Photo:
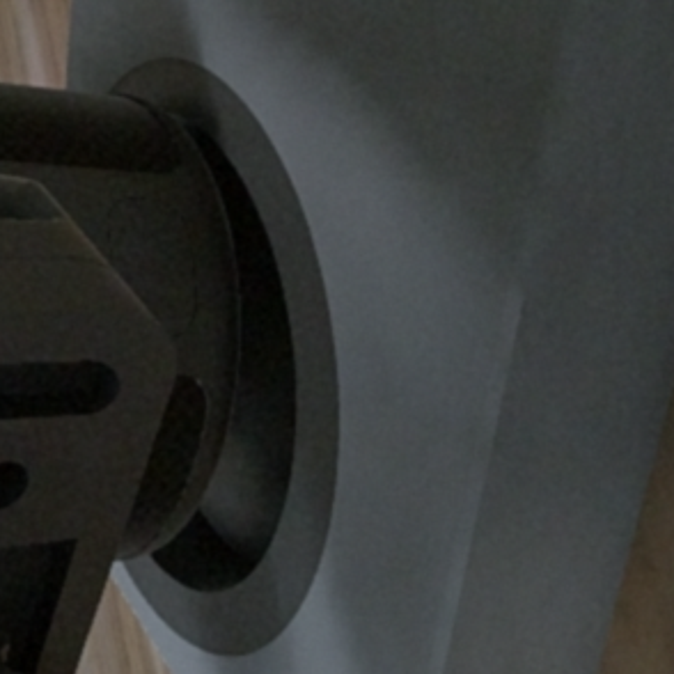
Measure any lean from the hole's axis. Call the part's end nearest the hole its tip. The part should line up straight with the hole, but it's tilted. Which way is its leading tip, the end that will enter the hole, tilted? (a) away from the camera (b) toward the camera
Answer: a
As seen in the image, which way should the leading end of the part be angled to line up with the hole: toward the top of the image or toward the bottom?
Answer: top
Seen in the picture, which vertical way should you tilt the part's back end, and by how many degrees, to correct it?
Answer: Down, 5°
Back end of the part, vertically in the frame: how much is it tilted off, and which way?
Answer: 5°, up
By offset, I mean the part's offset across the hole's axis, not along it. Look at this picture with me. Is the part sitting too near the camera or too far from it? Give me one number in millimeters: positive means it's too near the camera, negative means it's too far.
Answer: -5.5 mm
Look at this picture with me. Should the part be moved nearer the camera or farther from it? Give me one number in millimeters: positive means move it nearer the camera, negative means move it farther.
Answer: +5.5 mm
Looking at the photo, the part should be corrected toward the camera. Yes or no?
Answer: Yes
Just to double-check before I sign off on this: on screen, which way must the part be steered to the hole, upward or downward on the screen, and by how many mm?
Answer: Downward, 5.0 mm
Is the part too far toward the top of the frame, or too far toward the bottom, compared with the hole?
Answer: Too far toward the top
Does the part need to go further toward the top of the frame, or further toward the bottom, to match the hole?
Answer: Further toward the bottom
